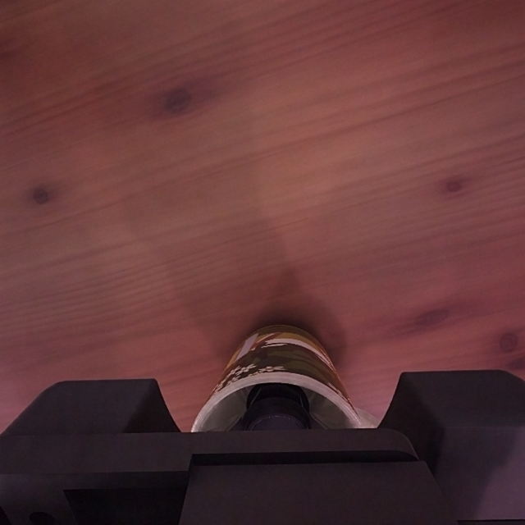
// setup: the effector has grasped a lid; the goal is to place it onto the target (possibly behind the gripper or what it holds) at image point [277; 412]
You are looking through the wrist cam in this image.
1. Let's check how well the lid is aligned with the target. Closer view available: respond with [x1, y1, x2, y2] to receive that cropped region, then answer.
[200, 370, 340, 510]
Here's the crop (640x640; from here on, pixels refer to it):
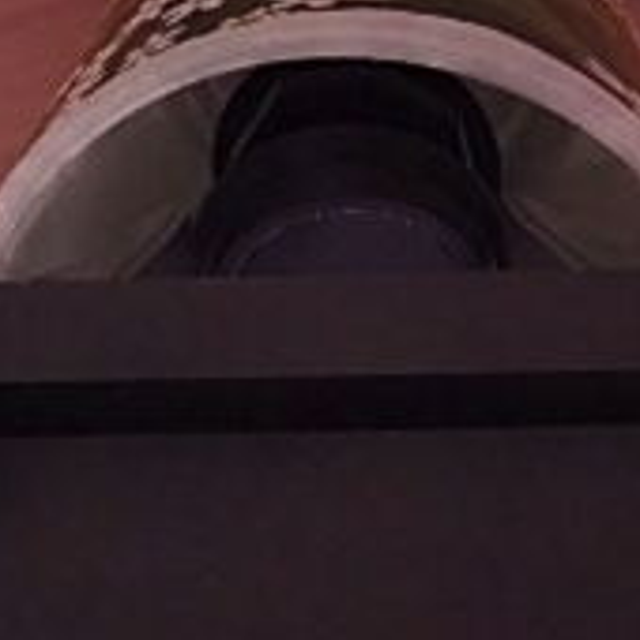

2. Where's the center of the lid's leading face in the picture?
(348, 254)

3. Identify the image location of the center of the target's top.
(353, 193)

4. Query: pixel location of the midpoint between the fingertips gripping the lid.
(338, 232)

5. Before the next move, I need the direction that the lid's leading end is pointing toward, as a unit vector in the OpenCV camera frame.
[0.01, -0.27, 0.96]

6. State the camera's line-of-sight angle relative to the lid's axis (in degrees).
47

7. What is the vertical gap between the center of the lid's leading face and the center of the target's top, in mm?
9.1

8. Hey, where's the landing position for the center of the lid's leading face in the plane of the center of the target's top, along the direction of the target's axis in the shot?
(351, 201)

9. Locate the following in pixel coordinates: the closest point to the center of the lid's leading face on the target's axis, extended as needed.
(350, 246)

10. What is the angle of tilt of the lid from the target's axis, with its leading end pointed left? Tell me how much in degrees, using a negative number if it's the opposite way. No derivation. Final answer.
+5

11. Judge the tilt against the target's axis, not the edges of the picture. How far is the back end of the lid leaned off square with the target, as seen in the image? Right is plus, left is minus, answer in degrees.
5°

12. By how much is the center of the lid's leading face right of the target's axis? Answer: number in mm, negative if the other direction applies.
-0.2

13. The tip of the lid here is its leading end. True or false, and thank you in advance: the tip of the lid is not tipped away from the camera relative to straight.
True

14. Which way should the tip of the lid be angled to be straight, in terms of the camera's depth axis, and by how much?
Away from the camera, 9°

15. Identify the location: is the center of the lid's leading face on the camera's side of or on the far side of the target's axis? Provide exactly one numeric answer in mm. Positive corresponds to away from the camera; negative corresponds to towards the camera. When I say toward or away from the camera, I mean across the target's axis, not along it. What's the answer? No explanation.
+1.0

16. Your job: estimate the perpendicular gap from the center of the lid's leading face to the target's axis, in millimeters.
1.0
